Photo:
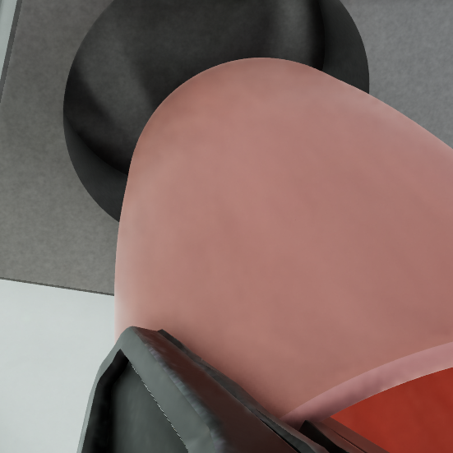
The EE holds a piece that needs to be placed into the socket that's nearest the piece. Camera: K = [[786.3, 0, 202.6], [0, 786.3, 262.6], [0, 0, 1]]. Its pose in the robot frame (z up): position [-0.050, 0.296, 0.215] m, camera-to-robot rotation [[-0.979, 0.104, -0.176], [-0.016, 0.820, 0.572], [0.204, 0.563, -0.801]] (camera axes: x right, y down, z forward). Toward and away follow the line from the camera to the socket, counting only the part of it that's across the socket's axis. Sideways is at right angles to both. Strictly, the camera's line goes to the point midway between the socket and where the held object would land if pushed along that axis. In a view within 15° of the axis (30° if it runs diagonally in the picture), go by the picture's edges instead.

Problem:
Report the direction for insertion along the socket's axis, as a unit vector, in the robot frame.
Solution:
[0.00, 0.00, -1.00]

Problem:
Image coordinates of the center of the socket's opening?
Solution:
(220,115)

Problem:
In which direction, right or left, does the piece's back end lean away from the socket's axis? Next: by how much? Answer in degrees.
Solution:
1° left

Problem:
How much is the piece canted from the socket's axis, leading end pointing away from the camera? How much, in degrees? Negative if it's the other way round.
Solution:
0

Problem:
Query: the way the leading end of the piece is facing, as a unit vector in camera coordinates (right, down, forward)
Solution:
[-0.19, -0.57, 0.80]

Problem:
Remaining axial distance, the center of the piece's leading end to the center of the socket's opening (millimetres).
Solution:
8 mm

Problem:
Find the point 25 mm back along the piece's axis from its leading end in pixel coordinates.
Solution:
(275,225)

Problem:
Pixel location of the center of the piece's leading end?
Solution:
(246,167)

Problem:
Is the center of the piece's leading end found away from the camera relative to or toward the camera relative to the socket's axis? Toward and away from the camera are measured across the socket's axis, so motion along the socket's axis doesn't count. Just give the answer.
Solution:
Away

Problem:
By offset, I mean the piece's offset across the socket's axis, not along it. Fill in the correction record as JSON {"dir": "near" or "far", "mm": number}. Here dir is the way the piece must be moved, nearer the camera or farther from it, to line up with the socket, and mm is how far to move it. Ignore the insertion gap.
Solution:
{"dir": "near", "mm": 11}

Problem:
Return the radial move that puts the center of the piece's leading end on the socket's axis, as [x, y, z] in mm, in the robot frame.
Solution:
[4.8, -9.9, 0.0]

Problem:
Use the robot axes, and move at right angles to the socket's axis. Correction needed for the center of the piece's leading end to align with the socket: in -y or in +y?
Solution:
-y

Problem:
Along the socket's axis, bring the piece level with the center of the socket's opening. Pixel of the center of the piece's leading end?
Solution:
(239,152)

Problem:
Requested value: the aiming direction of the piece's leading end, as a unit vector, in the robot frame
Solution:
[-0.02, -0.01, -1.00]

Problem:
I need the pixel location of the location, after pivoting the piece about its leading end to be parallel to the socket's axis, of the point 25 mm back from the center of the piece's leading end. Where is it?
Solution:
(277,224)

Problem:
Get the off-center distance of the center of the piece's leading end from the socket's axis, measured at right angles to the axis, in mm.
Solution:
11

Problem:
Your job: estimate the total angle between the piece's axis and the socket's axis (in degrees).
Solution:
1
